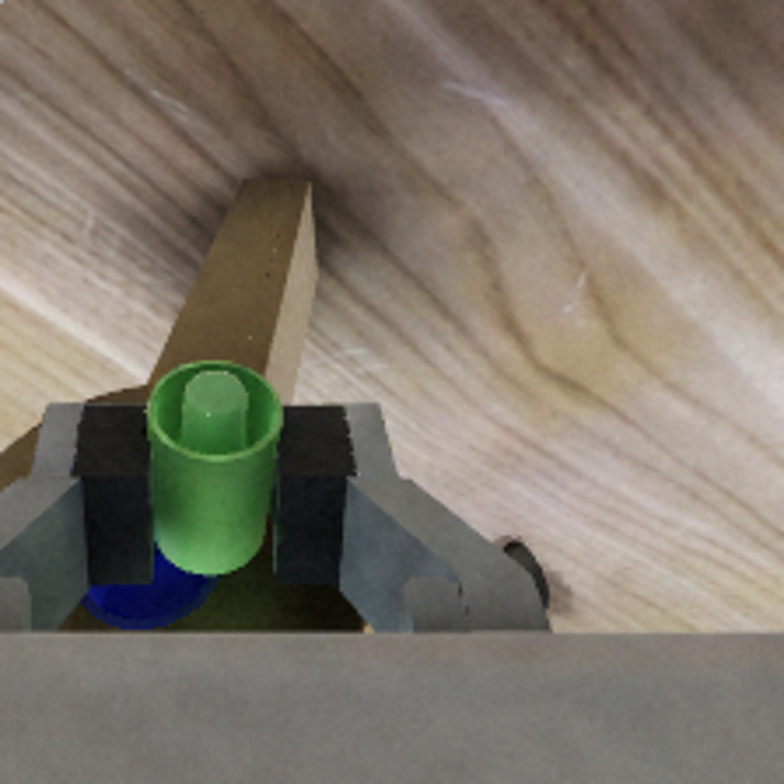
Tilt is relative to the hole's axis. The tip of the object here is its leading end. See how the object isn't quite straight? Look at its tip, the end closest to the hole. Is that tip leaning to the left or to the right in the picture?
Left

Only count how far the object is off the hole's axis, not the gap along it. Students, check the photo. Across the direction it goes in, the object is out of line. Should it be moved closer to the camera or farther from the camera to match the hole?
Farther

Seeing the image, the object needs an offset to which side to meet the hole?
The left

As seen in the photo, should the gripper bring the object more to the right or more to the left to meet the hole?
It should bring it more to the left.

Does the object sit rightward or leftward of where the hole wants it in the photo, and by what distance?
Rightward, 9.4 mm
